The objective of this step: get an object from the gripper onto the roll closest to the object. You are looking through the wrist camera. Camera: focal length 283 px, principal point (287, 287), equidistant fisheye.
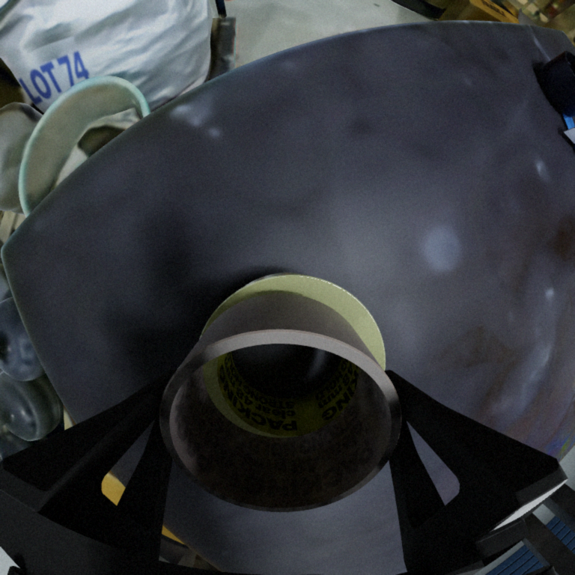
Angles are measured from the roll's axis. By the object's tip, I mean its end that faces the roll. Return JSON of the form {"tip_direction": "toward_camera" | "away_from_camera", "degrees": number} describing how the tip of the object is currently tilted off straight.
{"tip_direction": "toward_camera", "degrees": 6.4}

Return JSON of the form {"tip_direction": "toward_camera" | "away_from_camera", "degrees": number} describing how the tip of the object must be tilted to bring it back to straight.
{"tip_direction": "away_from_camera", "degrees": 6.4}

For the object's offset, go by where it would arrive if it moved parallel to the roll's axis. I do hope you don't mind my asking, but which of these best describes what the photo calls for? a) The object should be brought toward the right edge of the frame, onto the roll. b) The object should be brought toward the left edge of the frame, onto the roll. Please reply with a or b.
a

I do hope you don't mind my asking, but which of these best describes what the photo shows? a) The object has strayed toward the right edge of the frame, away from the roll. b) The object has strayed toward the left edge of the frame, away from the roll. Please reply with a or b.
b

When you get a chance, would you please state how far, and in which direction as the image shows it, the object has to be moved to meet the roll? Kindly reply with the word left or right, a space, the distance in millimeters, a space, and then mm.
right 6 mm

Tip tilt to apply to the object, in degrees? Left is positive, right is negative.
+2.4°

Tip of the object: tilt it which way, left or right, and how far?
2.4° to the left

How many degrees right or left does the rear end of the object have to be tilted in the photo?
2.4° right.

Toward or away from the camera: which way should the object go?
Away from the camera
